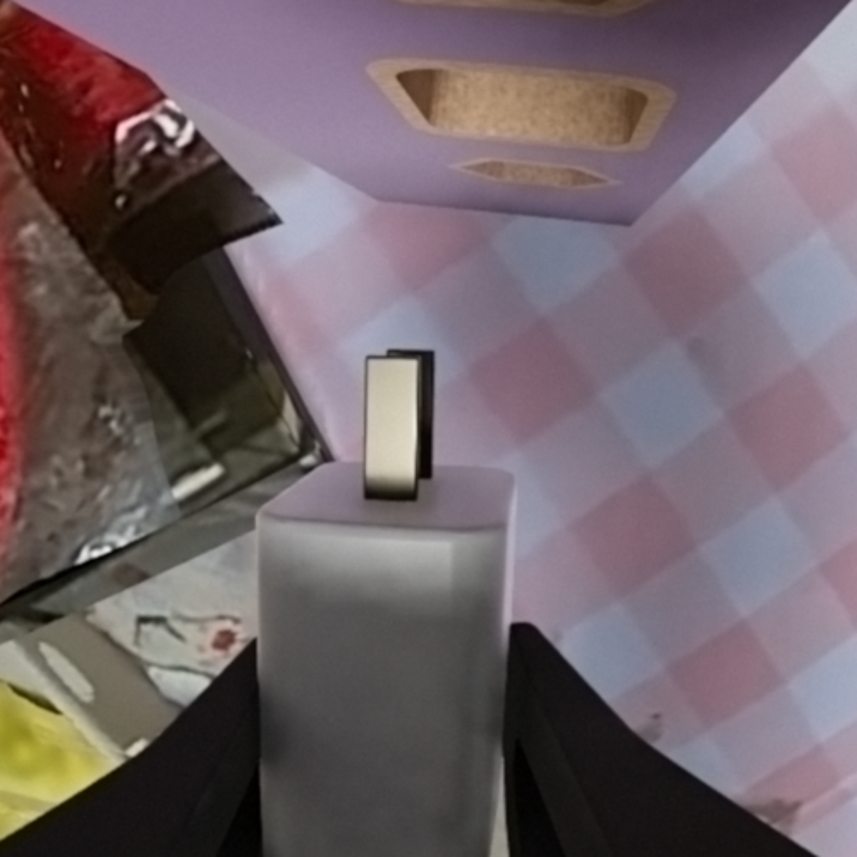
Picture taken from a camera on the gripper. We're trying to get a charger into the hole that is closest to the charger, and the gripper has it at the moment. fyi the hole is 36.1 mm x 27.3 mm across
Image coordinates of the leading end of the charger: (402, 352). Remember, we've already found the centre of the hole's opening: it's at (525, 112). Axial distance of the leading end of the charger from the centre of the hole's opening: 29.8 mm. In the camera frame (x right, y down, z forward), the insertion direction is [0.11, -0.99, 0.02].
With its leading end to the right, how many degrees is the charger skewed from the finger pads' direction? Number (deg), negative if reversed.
0

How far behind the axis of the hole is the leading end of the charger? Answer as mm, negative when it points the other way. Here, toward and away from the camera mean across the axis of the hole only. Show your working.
Leading end at (402, 352), hole at (525, 112)
Gap along the axis ≈ 29.8 mm
Pushed straight in, it lands at (430, 96)
Its miss has a component of 6.5 px toward the viewer
Scale that way ≈ 1.75 px/mm
Offset = 6.5 / 1.75 = 3.7 mm
Final answer: -3.7

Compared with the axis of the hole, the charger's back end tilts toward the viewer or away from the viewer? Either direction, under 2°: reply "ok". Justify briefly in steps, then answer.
If it were straight, the charger would be seen about 94° from end-on
It's seen about 93° from end-on
Its back end leans 94 - 93 = 1° toward the viewer, so its leading end points away from the viewer
Final answer: ok

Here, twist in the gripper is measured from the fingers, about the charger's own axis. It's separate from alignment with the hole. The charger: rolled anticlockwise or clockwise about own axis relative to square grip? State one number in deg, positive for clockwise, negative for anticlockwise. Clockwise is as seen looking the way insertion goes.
-9

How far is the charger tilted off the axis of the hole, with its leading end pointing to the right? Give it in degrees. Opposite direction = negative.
-6

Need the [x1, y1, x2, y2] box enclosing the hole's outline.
[386, 65, 654, 148]

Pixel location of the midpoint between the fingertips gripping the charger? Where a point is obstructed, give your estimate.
(392, 665)

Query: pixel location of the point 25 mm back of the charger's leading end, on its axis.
(398, 562)

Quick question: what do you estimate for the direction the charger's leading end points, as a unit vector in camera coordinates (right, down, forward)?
[0.01, -1.00, 0.05]

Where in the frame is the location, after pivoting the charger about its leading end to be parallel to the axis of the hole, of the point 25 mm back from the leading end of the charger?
(377, 560)
